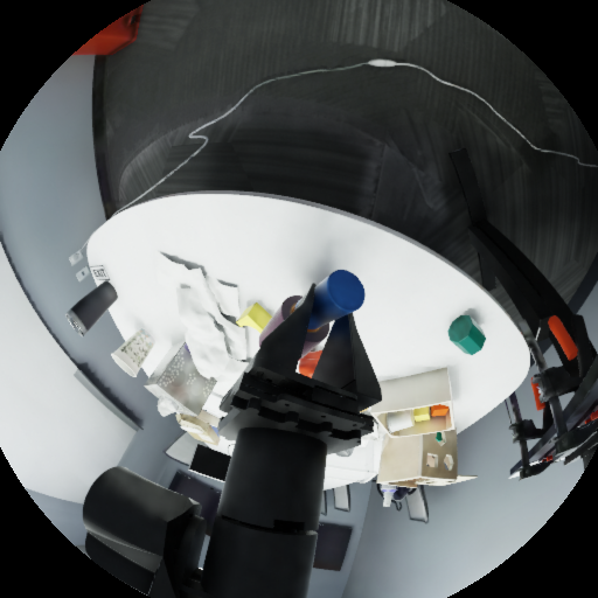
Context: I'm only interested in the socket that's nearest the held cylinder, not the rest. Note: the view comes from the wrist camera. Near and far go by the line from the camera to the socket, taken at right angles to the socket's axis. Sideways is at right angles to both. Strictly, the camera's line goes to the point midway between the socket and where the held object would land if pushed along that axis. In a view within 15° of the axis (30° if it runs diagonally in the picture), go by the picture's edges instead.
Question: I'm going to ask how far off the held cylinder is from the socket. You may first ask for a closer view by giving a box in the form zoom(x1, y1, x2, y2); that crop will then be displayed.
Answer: zoom(270, 230, 390, 350)
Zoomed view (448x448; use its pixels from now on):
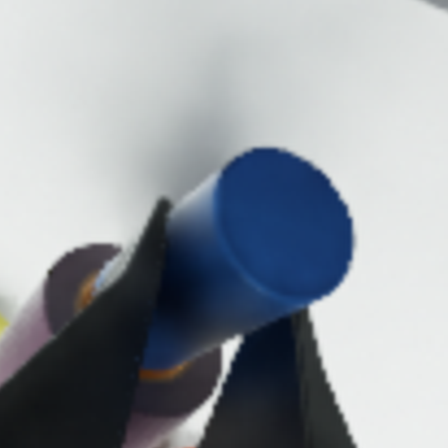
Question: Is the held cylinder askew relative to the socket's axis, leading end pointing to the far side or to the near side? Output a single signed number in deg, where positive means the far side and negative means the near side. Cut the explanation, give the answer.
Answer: +21
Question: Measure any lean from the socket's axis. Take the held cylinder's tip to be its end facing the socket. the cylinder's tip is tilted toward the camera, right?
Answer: no
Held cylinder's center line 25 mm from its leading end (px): (198, 281)
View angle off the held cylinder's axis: 29°
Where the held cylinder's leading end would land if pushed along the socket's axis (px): (132, 330)
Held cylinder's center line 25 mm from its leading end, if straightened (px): (208, 247)
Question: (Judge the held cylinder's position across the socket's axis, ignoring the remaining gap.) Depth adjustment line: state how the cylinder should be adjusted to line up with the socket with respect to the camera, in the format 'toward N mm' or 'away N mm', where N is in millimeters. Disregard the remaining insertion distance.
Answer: away 2.6 mm
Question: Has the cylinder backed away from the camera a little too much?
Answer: No
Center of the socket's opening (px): (137, 324)
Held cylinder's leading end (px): (150, 311)
